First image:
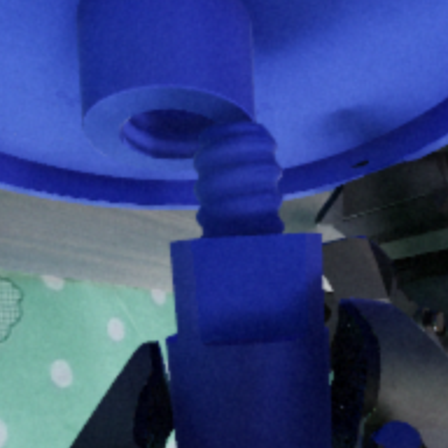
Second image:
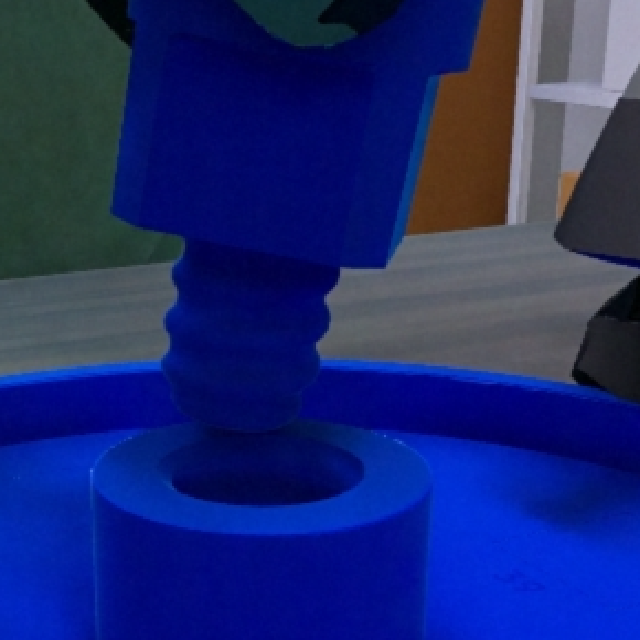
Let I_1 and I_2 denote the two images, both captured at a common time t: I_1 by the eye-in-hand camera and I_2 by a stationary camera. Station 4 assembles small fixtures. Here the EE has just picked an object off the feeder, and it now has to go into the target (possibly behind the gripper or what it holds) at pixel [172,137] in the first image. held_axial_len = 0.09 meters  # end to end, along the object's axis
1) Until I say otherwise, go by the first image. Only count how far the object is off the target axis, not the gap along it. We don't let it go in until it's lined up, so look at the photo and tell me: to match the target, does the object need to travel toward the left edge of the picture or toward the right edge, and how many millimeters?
Toward the left edge, 15.5 mm

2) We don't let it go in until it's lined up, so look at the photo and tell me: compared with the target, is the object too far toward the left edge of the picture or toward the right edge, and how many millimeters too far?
Toward the right edge, 15.5 mm

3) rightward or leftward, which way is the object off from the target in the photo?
rightward

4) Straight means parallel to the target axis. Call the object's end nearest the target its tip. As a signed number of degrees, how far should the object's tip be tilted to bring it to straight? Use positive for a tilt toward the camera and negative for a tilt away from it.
-9.5°

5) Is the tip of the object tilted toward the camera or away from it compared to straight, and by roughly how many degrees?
Toward the camera, 9.5°

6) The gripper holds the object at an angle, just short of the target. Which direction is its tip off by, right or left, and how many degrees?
Left, 1.6 degrees

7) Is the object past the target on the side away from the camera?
No

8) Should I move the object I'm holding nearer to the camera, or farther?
I should move it farther.
